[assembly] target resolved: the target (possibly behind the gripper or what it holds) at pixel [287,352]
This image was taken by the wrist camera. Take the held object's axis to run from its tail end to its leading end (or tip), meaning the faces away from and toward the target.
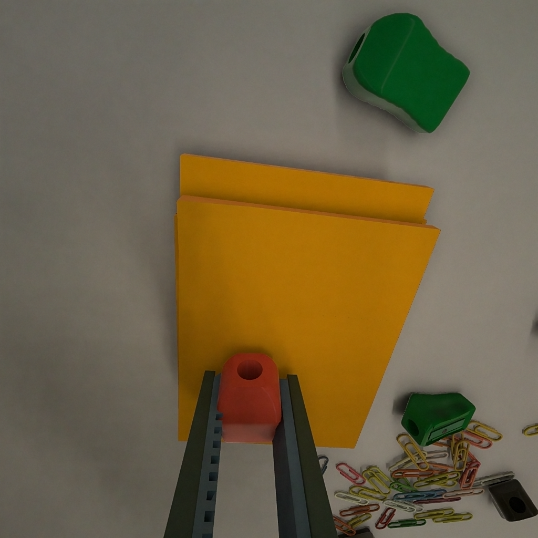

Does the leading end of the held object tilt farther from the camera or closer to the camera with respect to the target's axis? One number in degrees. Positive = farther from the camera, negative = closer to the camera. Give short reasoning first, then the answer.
Leading end at [250, 387]
10 mm back along its center line: [249, 413]
If it were straight, that would be at [249, 411]
The difference has a component of 1.6 px farther from the camera
At about 2.09 px/mm, that's 1.6 / 2.09 = 0.8 mm
Its tail end leans asin(0.8 / 10) = 5° that way, so its leading end points closer to the camera
So: -5
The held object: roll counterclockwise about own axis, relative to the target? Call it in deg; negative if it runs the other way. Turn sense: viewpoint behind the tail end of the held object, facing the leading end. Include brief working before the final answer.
Across its leading end, its midline runs from [223, 387] to [276, 387]
Matched to the target, that would run from [223, 386] to [276, 389]
So it's rolled about 6° counterclockwise
So: +6
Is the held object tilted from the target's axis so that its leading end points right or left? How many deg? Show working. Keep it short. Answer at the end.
Leading end at [250, 387]
10 mm back along its center line: [249, 413]
If it were straight, that would be at [249, 411]
The difference has a component of 0.3 px left
At about 3.03 px/mm, that's 0.3 / 3.03 = 0.1 mm
Its tail end leans asin(0.1 / 10) = 1° that way, so its leading end points right
So: Right, 1°
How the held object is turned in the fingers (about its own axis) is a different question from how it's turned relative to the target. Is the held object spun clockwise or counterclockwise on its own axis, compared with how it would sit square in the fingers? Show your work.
Across its leading end, its midline runs from [223, 387] to [276, 387]
Square in the fingers, that would run from [223, 386] to [276, 389]
So it's rolled about 5° counterclockwise
So: Counterclockwise
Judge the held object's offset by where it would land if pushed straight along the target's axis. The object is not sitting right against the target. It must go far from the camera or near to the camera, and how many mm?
Near to the camera, by 12.0 mm.
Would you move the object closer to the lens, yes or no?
Yes
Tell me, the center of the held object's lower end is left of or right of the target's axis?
Left
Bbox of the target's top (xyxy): [178, 204, 432, 447]
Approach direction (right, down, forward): [-0.04, -0.44, 0.90]
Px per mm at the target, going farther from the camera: 2.2
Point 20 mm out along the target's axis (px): [293, 399]
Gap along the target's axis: 3.6 mm
